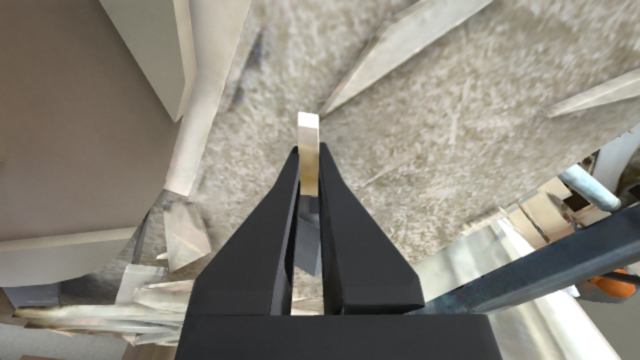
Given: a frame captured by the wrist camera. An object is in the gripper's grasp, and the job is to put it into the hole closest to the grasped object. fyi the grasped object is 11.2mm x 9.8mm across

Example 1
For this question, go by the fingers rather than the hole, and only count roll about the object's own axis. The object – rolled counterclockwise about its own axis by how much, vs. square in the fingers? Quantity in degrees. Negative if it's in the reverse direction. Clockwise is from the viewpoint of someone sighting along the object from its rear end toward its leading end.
-1
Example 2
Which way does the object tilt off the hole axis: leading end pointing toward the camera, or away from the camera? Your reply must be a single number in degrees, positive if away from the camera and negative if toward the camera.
7
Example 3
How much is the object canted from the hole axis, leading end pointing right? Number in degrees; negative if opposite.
3
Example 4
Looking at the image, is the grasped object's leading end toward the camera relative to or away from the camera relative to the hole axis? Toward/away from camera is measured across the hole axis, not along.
away
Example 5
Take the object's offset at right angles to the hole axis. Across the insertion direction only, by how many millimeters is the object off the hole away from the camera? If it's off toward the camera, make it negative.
+3.8 mm
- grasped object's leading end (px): [309, 189]
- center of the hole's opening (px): [321, 205]
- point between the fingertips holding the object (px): [309, 152]
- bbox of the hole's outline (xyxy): [308, 196, 333, 214]
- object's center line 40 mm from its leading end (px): [308, 131]
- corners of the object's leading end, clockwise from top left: [300, 182], [319, 182], [319, 196], [299, 195]
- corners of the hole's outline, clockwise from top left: [308, 196], [332, 197], [333, 214], [308, 213]
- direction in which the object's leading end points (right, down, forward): [-0.02, 0.65, 0.76]
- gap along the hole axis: 8.3 mm
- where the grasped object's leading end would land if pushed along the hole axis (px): [308, 199]
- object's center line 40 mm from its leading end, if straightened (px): [315, 125]
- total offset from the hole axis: 8.2 mm
